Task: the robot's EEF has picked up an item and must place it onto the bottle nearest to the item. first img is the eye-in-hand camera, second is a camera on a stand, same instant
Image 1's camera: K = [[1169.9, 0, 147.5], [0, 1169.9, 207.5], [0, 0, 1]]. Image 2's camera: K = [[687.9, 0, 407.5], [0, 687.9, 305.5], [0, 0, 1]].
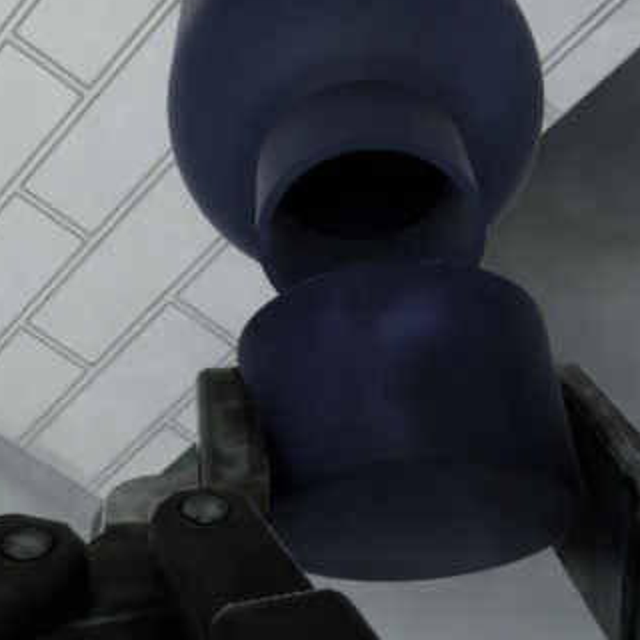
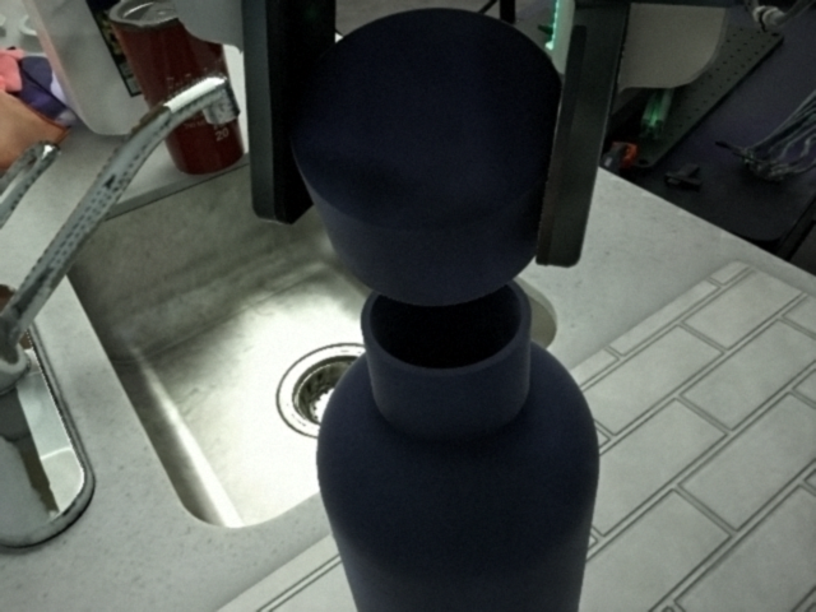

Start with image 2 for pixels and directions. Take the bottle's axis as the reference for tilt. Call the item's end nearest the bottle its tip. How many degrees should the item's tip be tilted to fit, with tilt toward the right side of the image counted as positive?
-2°
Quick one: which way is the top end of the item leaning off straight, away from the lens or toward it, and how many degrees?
Toward the lens, 23°
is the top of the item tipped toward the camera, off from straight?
yes
